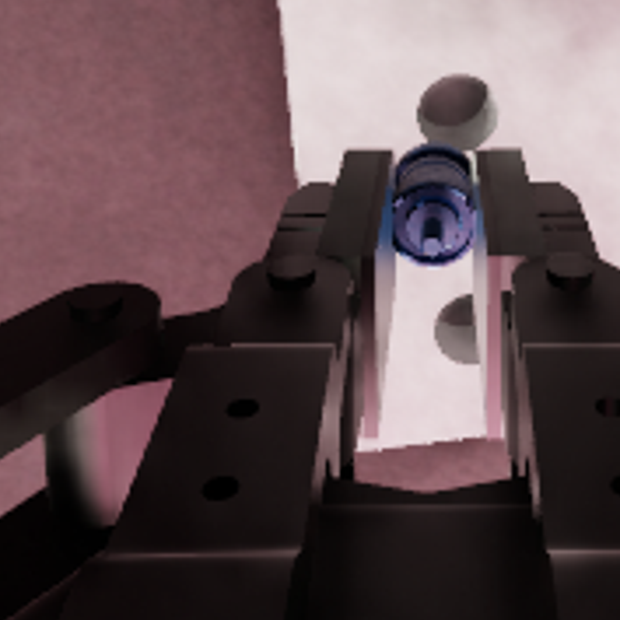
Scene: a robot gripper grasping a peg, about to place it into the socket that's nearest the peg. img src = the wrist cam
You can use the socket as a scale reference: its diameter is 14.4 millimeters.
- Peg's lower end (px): [434, 181]
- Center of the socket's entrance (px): [458, 113]
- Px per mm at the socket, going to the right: 5.8
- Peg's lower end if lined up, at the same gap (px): [477, 170]
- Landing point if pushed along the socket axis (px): [420, 123]
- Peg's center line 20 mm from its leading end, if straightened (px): [449, 241]
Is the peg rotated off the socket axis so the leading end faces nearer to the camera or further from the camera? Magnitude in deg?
Further, 3 degrees
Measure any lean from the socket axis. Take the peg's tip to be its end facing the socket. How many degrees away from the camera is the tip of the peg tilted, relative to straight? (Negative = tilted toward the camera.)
3°
